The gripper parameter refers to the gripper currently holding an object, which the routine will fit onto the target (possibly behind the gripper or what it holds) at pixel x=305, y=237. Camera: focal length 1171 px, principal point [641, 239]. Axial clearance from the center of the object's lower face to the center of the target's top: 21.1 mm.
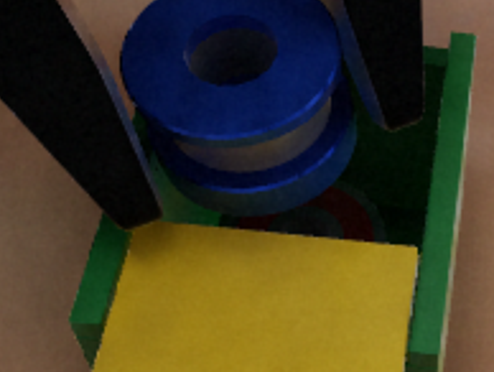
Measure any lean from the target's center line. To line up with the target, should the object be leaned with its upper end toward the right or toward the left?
Its upper end should be leaned toward the right.
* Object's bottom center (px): [259, 135]
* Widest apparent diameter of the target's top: 166 px
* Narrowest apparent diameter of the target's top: 131 px
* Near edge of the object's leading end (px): [269, 216]
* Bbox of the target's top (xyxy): [221, 173, 386, 304]
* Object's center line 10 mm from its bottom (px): [239, 75]
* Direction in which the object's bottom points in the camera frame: [-0.10, 0.50, 0.86]
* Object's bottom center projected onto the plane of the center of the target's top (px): [275, 244]
